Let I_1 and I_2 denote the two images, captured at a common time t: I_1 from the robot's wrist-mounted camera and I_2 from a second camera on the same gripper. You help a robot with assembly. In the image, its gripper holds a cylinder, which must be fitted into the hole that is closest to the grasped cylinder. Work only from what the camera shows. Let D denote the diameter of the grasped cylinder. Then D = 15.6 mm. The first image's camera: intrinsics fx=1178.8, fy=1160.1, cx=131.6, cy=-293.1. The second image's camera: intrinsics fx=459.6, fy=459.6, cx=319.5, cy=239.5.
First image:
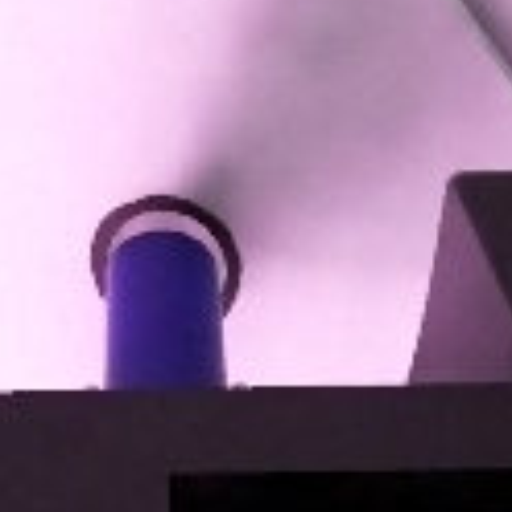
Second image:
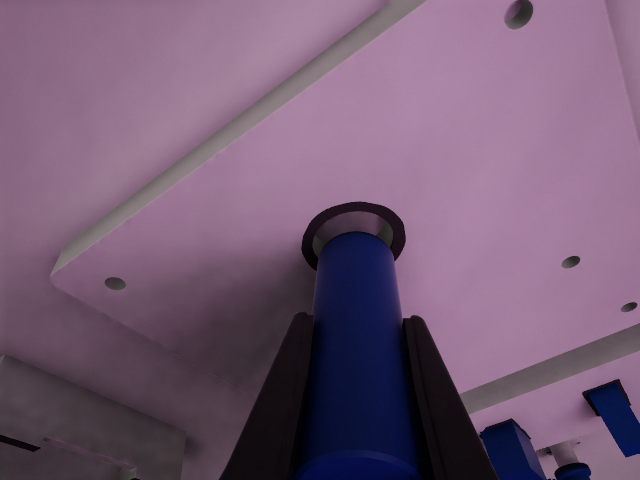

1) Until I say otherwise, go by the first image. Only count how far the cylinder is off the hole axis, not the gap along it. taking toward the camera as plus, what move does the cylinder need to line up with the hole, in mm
-1.9 mm
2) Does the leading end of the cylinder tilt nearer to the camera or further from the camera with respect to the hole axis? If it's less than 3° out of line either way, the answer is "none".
Nearer
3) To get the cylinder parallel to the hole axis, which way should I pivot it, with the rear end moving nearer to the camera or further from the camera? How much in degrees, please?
Nearer, 11°
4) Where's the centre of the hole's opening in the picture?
(166, 266)
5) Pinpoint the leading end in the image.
(161, 270)
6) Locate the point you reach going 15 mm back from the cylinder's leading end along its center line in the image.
(164, 361)
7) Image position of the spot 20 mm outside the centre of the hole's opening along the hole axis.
(146, 357)
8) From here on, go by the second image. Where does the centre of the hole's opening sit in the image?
(353, 243)
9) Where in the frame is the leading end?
(355, 263)
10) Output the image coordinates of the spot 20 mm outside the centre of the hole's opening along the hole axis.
(368, 319)
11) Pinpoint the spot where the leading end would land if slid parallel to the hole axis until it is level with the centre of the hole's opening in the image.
(353, 249)
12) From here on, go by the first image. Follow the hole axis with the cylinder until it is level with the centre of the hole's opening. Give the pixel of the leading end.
(165, 254)
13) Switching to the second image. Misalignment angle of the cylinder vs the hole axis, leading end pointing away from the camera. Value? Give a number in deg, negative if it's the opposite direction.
+14
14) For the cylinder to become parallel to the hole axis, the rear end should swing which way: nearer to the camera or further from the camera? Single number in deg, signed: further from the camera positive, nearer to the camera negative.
+14
